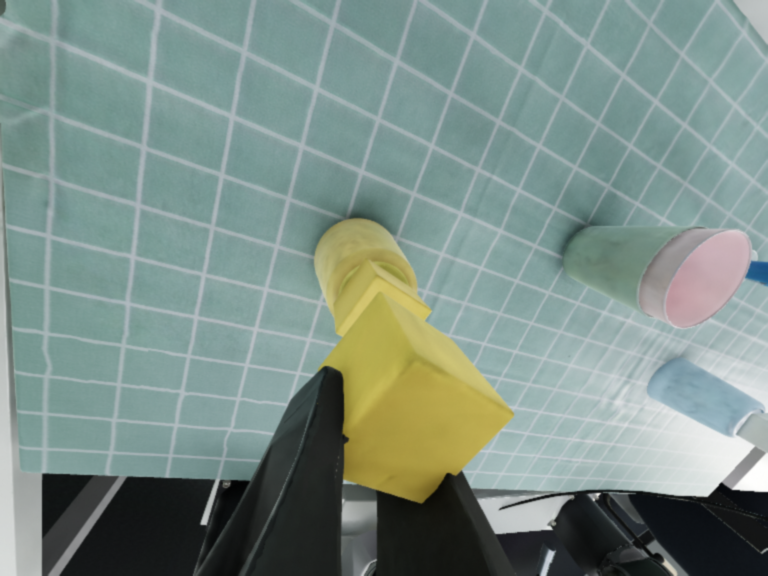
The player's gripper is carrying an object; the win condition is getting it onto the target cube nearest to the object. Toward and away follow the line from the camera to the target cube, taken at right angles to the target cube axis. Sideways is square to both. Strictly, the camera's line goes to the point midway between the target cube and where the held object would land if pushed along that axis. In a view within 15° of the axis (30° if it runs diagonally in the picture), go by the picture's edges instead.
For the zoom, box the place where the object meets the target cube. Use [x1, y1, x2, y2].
[130, 180, 460, 510]
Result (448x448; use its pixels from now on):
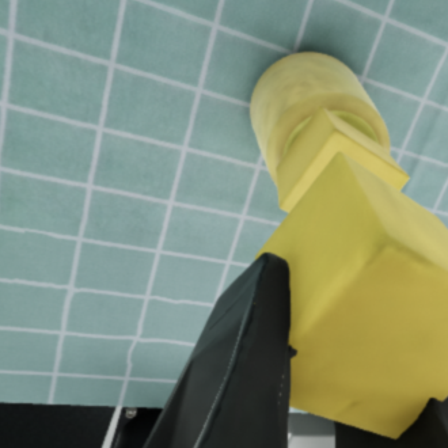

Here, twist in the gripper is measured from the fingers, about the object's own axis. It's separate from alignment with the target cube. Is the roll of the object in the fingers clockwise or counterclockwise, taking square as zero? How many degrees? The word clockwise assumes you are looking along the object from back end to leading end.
1° clockwise

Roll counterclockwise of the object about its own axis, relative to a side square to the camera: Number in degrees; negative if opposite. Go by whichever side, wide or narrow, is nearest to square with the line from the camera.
+34

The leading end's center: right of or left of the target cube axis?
Left

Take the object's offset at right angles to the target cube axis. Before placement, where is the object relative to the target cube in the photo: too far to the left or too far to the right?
It's too far to the left.

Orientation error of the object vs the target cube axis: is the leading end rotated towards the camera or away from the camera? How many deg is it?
0°

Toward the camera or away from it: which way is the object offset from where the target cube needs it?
Toward

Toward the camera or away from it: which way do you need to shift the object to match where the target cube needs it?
Away

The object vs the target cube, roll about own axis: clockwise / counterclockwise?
Clockwise

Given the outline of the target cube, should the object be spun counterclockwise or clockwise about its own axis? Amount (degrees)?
2° counterclockwise
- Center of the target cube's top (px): (346, 192)
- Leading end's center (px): (349, 235)
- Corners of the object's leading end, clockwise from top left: (338, 148), (438, 216), (359, 307), (253, 256)
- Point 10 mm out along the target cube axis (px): (353, 206)
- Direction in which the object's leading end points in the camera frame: [-0.21, -0.35, 0.91]

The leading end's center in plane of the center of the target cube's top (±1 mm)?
No
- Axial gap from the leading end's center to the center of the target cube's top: 34.2 mm
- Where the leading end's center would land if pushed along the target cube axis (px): (327, 179)
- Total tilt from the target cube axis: 1°
